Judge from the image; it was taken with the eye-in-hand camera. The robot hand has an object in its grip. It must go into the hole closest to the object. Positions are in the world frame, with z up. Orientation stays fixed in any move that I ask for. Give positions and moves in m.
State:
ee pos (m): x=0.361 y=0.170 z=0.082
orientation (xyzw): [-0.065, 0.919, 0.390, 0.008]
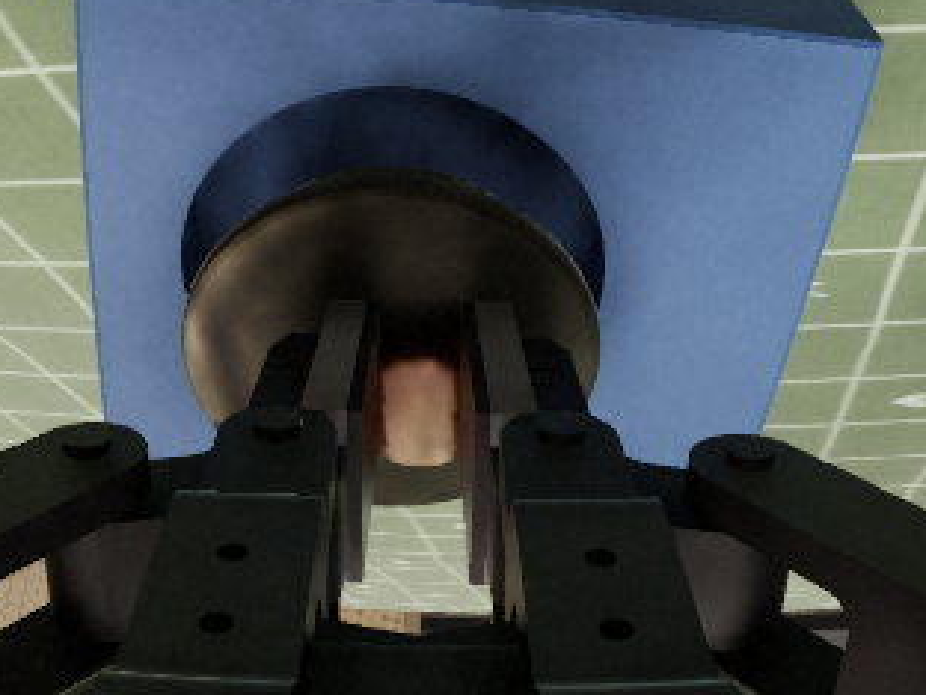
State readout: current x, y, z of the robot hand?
x=0.361 y=0.170 z=0.082

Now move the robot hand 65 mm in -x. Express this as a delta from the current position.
x=-0.065 y=0.000 z=0.000

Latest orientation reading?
[-0.065, 0.919, 0.390, 0.008]
